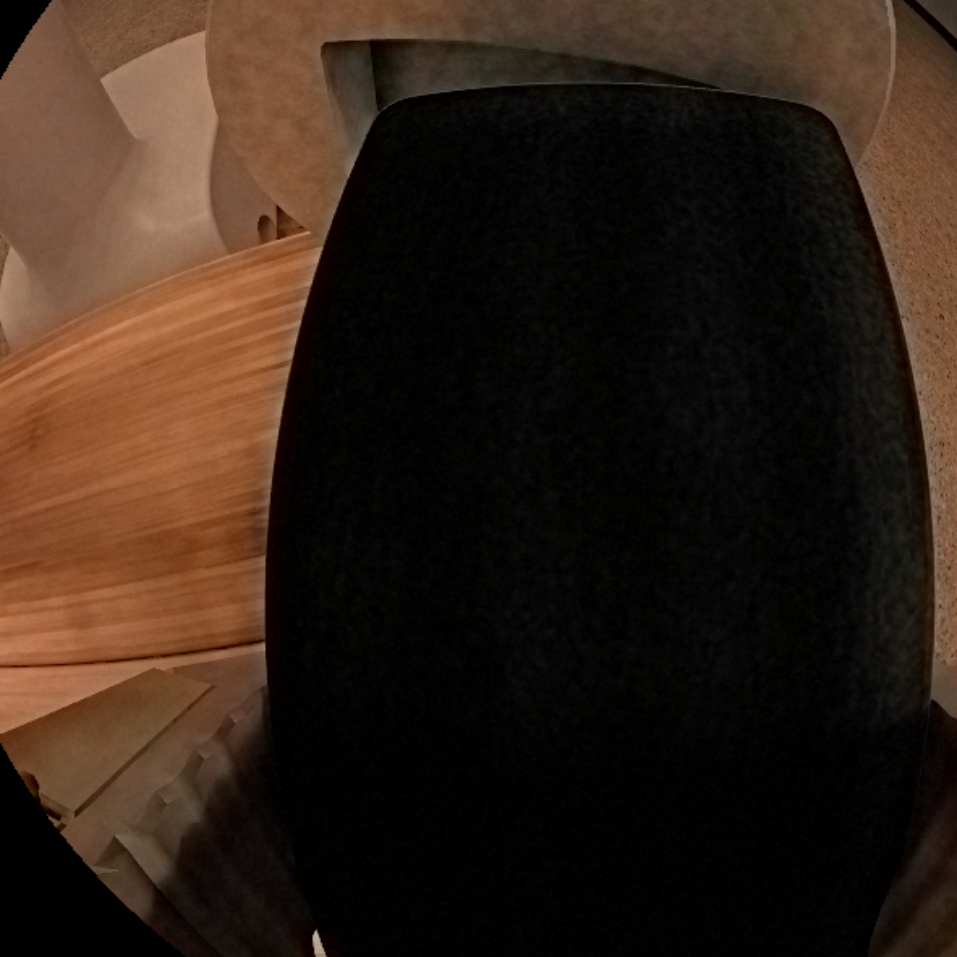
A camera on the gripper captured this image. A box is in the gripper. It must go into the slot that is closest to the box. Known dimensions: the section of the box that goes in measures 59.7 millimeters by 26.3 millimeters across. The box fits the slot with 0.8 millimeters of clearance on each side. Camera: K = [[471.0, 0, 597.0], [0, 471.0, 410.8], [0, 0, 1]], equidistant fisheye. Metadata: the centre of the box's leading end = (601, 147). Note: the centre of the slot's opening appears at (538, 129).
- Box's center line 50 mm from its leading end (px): (595, 509)
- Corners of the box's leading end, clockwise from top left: (388, 95), (815, 98), (765, 213), (437, 210)
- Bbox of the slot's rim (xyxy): [318, 42, 775, 220]
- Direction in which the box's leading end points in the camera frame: [0.02, -0.96, 0.28]
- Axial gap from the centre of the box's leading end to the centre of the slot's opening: 1.4 mm
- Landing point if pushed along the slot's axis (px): (601, 141)
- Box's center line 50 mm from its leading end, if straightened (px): (605, 509)
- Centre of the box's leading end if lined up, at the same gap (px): (537, 135)
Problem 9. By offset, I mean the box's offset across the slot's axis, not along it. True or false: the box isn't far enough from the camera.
False
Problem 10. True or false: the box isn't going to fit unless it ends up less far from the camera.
True
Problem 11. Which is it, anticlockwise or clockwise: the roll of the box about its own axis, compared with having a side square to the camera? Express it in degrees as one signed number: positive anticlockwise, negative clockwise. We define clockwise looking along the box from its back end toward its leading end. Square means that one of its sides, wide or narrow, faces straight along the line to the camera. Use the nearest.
1
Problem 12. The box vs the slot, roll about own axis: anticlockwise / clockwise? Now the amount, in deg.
Anticlockwise, 14°
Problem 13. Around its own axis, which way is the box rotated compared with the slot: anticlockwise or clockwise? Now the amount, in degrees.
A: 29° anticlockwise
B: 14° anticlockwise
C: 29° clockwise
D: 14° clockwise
B
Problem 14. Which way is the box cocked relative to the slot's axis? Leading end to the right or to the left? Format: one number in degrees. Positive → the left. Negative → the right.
-1
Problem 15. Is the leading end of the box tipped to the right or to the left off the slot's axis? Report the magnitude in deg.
Right, 1°
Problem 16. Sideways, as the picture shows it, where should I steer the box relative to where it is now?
Further left
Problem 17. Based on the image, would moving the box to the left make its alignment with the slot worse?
No
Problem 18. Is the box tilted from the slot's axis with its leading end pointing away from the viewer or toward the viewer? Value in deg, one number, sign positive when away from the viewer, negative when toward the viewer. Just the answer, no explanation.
-1
